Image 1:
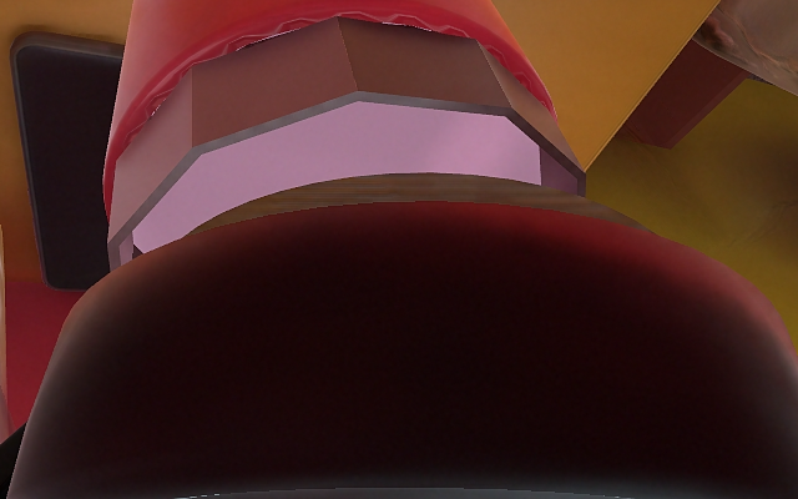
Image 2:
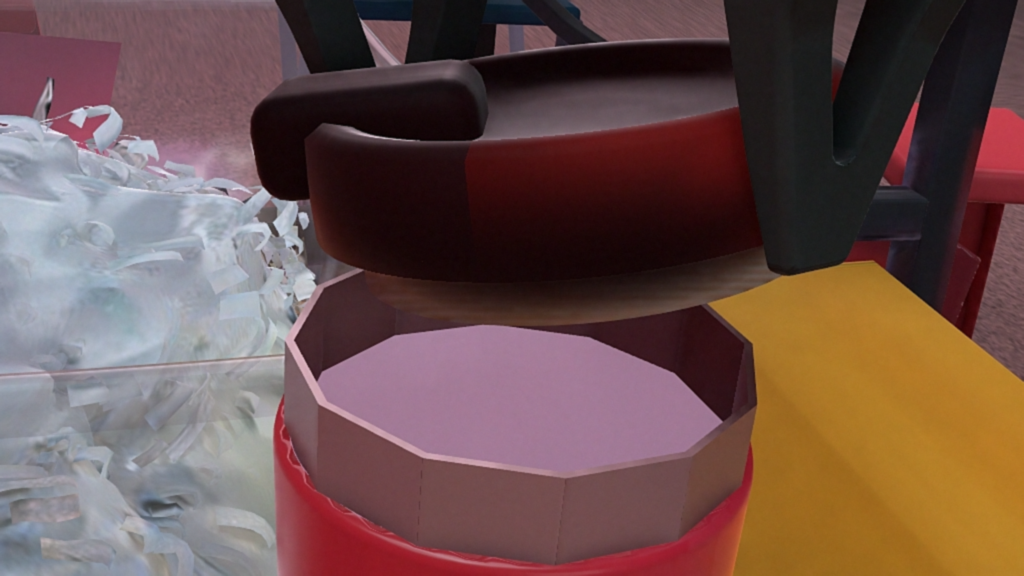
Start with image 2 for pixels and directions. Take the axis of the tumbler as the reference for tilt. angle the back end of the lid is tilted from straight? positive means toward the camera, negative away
-7.5°

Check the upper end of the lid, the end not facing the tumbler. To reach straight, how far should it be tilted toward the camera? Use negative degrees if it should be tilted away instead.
7.5°

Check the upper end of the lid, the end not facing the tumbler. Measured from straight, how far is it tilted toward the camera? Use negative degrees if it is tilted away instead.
-7.5°

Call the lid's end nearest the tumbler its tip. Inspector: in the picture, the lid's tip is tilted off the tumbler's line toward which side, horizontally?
Right

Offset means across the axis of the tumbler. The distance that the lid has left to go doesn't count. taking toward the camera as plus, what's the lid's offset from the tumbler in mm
-2.4 mm

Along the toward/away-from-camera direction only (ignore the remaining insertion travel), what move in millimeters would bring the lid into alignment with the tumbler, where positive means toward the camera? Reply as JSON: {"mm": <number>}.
{"mm": 2.4}

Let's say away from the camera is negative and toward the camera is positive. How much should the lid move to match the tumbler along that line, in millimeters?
+2.4 mm

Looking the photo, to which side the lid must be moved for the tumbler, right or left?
Left
